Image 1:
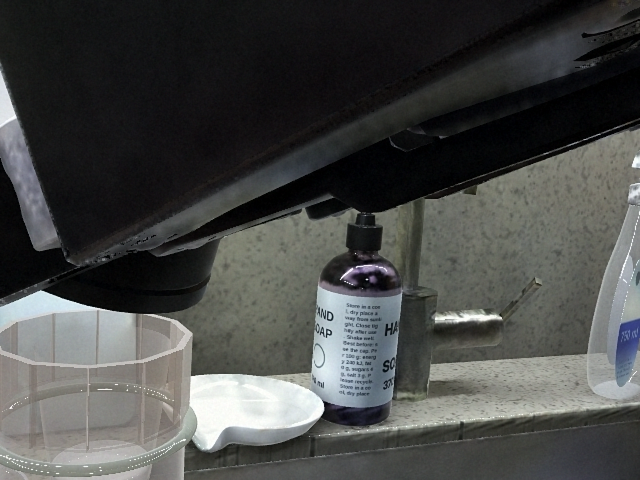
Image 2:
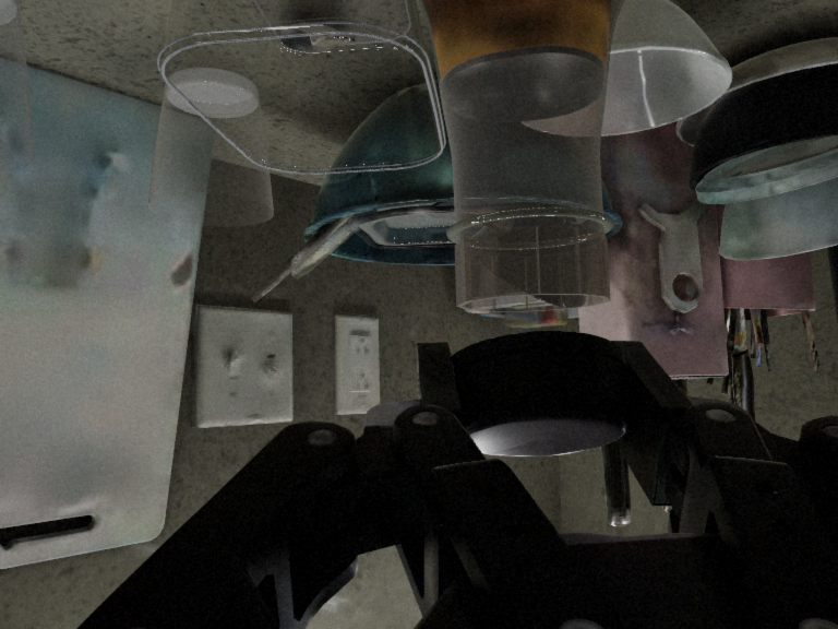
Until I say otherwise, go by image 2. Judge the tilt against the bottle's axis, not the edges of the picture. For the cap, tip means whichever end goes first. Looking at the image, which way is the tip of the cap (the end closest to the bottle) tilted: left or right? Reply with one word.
left
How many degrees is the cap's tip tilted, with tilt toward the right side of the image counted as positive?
-3°
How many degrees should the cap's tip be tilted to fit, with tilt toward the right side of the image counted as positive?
3°
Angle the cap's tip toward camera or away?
toward
